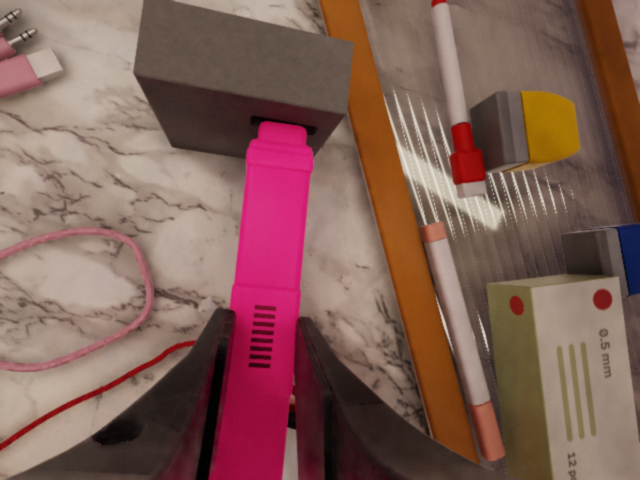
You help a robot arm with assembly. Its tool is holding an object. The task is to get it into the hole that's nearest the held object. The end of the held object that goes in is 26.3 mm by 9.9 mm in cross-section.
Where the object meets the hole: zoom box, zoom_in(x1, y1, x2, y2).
zoom_in(150, 40, 470, 360)
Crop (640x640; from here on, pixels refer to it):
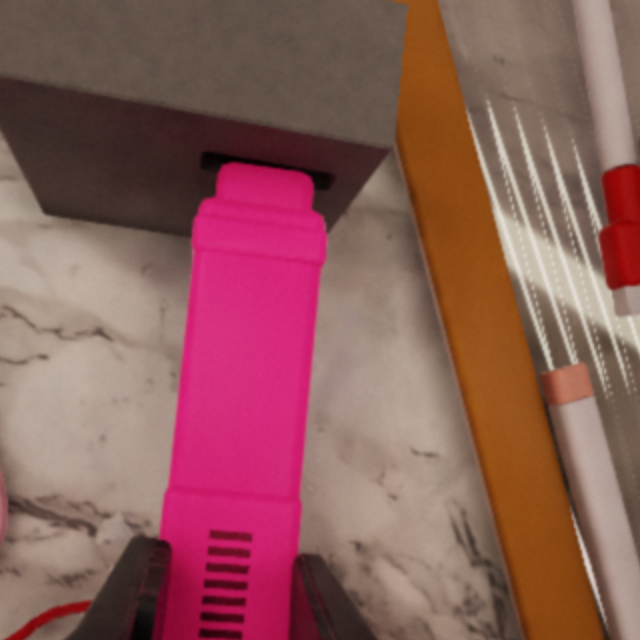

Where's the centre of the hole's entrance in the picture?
(267, 172)

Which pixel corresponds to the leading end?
(267, 169)

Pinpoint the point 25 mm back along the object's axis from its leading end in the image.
(255, 289)

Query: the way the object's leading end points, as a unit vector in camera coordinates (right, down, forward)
[0.09, -0.99, 0.10]

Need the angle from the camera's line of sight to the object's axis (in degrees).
69

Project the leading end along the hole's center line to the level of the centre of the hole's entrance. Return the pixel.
(267, 168)

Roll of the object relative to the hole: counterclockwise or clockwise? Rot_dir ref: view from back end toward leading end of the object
Counterclockwise

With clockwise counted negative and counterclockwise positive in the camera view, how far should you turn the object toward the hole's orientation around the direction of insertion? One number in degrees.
-4°

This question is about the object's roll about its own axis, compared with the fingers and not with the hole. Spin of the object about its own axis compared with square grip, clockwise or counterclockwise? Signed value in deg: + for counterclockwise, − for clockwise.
+1

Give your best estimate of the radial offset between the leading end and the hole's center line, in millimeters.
1.8
